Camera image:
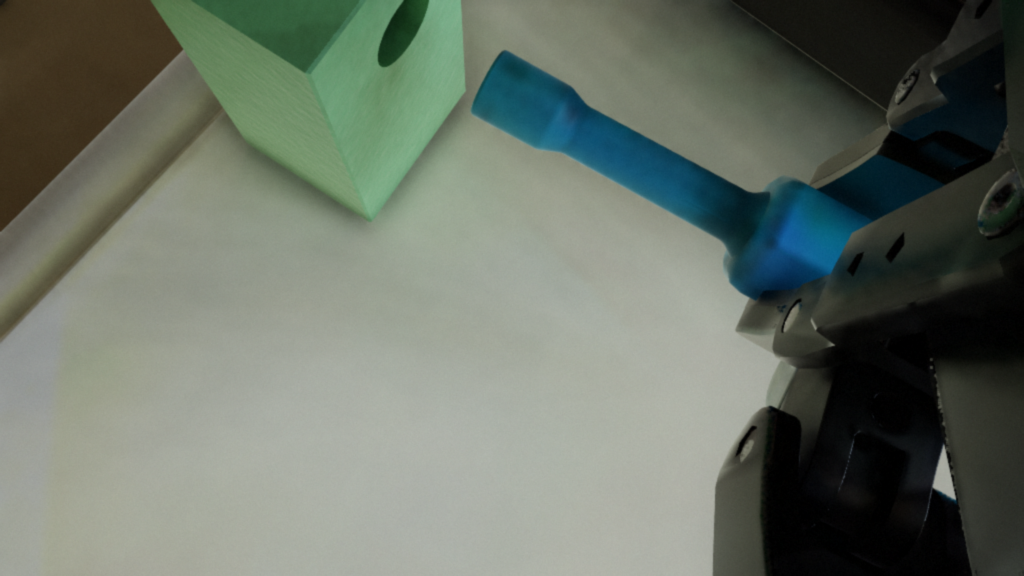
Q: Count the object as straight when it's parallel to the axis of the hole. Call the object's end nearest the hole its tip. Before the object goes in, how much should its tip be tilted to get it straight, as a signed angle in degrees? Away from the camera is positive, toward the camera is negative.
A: +7.4°

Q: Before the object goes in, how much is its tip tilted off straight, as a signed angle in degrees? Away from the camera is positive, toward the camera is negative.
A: -7.4°

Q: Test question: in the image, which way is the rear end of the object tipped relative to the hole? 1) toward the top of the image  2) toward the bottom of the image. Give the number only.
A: 1

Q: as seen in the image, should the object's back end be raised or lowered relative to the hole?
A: it should be lowered.

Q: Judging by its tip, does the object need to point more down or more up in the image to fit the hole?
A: up

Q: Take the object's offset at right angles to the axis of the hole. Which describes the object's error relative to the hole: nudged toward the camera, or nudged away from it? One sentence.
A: It's nudged away from the camera.
